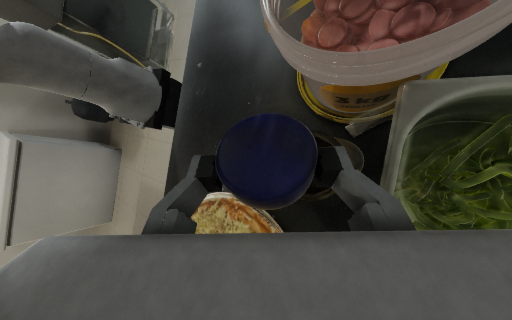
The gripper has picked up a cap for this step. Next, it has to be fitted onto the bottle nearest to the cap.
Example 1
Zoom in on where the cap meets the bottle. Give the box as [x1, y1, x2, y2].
[160, 70, 360, 270]
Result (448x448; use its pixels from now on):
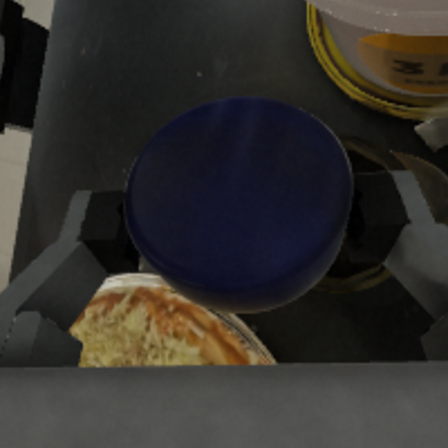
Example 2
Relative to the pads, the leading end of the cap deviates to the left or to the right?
Right
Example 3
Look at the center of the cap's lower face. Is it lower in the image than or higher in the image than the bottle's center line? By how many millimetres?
Lower, 1 mm
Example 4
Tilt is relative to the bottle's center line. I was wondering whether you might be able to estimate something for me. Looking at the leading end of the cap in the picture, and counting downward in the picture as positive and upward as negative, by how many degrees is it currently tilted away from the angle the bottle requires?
+27°
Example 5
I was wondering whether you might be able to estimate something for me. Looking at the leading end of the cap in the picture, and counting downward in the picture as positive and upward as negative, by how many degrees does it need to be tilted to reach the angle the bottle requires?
-27°
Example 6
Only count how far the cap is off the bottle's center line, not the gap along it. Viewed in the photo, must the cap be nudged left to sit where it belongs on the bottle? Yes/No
No
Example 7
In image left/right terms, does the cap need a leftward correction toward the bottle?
No
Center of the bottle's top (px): (322, 211)
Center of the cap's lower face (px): (240, 214)
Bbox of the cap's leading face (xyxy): [146, 137, 344, 314]
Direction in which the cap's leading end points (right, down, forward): [0.18, 0.50, 0.85]
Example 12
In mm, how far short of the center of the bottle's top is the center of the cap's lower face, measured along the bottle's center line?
Can't tell exactly when looking along the axis: probably 21 to 34 mm. A look from the side would help.
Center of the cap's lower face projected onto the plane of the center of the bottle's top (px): (266, 215)
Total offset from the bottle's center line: 19 mm
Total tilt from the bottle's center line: 31°
